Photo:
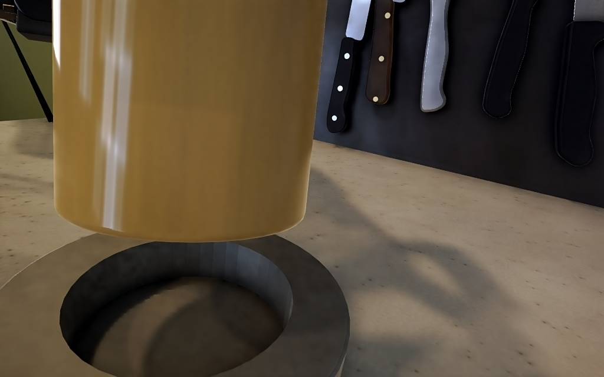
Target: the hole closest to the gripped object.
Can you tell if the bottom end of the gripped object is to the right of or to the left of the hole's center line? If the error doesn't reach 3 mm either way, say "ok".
ok
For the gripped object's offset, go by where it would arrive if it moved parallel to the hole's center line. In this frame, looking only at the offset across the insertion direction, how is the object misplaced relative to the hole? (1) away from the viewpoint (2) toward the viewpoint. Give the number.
1
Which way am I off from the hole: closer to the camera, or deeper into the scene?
Deeper into the scene.
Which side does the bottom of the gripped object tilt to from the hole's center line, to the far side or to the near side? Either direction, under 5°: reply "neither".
near side
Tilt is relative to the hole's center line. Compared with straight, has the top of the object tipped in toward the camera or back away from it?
It has tipped 11 degrees back away from the camera.
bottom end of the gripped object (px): (192, 208)
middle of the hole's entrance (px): (188, 290)
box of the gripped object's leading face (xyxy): [55, 187, 303, 245]
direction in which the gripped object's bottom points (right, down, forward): [-0.10, 0.98, 0.16]
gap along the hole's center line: 24.6 mm
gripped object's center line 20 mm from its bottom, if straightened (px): (195, 131)
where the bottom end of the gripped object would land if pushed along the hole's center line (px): (189, 288)
